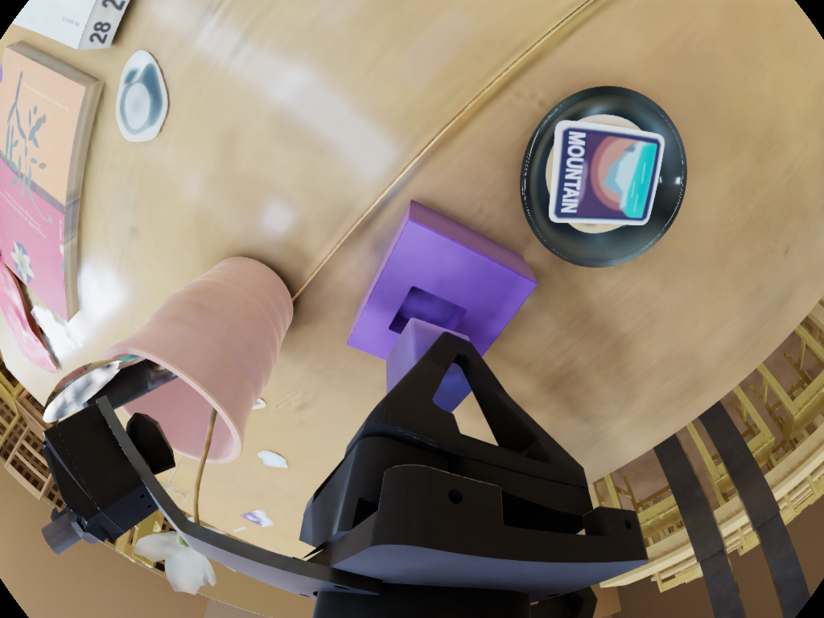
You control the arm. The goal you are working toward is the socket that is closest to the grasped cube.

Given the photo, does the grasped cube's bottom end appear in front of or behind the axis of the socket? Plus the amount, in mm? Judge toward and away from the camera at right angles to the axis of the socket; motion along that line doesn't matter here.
0.0 mm
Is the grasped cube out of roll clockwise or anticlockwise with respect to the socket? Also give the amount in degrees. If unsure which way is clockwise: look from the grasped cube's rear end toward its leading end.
0°
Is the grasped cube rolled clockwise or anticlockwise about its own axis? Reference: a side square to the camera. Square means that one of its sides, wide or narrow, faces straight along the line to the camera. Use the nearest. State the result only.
clockwise
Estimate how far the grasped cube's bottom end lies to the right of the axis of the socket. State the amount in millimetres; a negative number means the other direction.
-0.4
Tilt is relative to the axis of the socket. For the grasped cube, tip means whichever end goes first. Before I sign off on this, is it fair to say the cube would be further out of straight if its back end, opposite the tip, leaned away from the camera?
Yes
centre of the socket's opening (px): (427, 319)
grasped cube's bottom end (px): (426, 347)
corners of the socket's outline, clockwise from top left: (412, 285), (467, 309), (440, 349), (387, 329)
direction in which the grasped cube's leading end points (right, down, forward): [-0.07, -0.61, 0.79]
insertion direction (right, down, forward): [0.03, -0.55, 0.83]
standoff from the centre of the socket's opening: 22.1 mm
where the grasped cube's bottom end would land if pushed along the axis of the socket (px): (426, 319)
